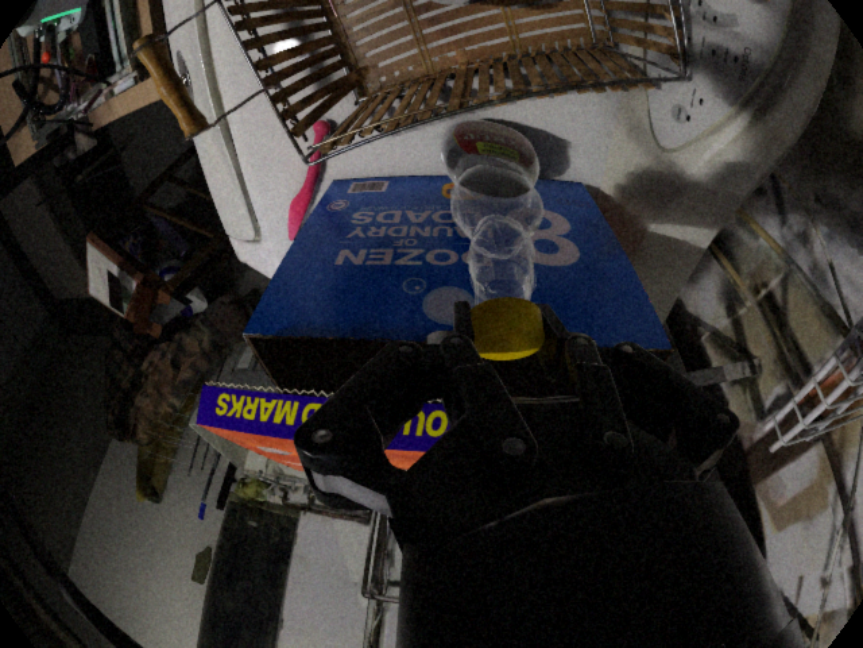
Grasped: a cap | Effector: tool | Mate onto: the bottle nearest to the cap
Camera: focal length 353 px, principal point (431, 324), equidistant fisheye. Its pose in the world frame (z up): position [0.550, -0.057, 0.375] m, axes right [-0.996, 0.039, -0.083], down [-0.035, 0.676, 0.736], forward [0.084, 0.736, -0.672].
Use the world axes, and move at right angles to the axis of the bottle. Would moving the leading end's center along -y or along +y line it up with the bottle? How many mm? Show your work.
Move right ≈ 0.2 mm, along [-0.99, -0.17, 0.00]
Move farther from the camera ≈ 3.0 mm, along [-0.17, 0.99, 0.00]
y: 0.2 × -0.17 + 3.0 × 0.99 = 2.9 mm
So: 2.9 mm +y
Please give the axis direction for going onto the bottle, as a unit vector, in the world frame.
[0.00, 0.00, -1.00]
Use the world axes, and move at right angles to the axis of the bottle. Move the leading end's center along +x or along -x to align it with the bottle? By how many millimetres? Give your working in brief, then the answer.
Move right ≈ 0.2 mm, along [-0.99, -0.17, 0.00]
Move farther from the camera ≈ 3.0 mm, along [-0.17, 0.99, 0.00]
x: 0.2 × -0.99 + 3.0 × -0.17 = -0.7 mm
So: 0.7 mm -x
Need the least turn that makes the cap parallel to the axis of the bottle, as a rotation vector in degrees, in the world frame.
[13, 4, 0]
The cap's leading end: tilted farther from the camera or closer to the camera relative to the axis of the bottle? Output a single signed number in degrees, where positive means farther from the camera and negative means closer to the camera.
-14
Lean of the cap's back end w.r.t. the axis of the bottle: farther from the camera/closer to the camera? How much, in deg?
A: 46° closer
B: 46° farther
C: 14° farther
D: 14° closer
C
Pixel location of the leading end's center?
(504, 316)
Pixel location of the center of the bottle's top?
(503, 299)
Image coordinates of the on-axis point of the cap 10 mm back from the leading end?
(505, 335)
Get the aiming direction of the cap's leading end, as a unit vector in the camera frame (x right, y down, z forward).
[0.01, -0.87, 0.49]
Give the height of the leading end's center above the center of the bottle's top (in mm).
15.0
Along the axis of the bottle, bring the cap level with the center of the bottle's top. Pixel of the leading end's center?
(502, 294)
